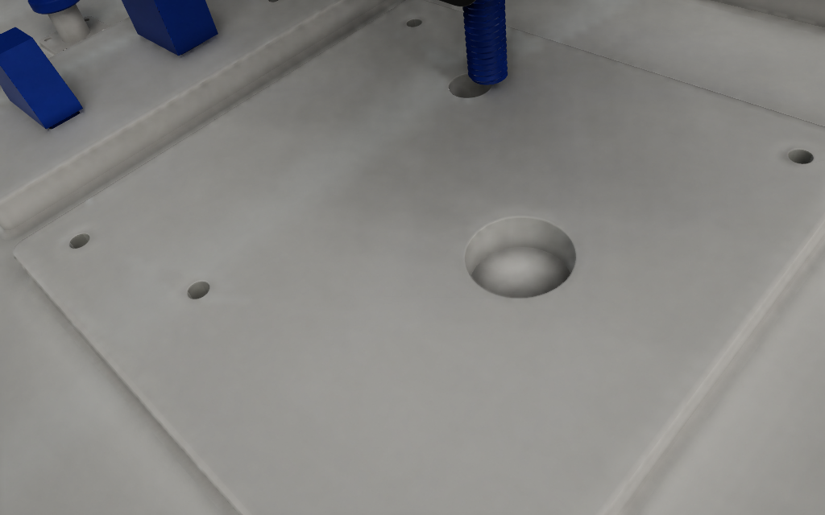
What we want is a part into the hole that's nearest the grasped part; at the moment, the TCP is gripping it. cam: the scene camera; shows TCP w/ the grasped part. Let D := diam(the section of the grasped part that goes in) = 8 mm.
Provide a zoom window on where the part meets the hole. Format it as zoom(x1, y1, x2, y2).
zoom(430, 0, 580, 150)
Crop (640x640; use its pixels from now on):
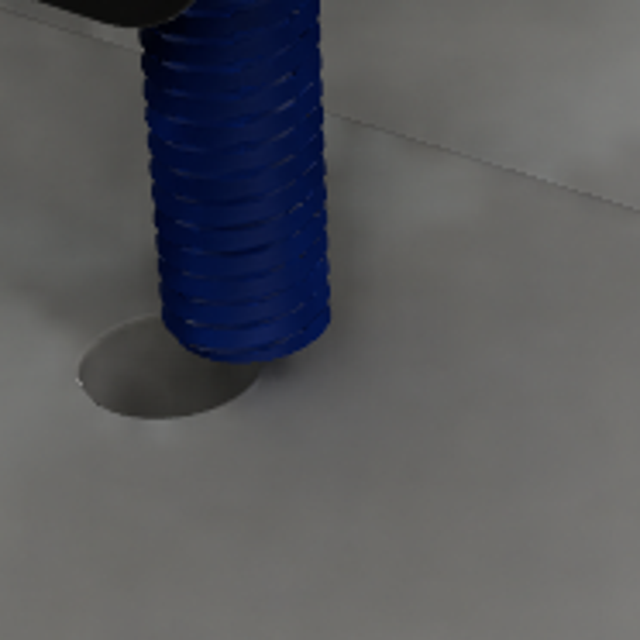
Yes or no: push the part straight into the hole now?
No. Shift the part 4 mm left. Then slide it straight in.
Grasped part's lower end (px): [246, 319]
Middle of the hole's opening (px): [169, 362]
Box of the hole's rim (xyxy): [81, 312, 260, 415]
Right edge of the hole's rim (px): [261, 352]
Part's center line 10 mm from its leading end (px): [234, 127]
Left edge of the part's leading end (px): [161, 327]
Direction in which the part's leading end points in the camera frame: [0.13, 0.68, 0.72]
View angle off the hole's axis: 57°
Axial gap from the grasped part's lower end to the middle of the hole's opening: 2 mm
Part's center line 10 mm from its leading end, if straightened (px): [233, 127]
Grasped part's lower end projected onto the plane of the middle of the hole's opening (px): [248, 359]
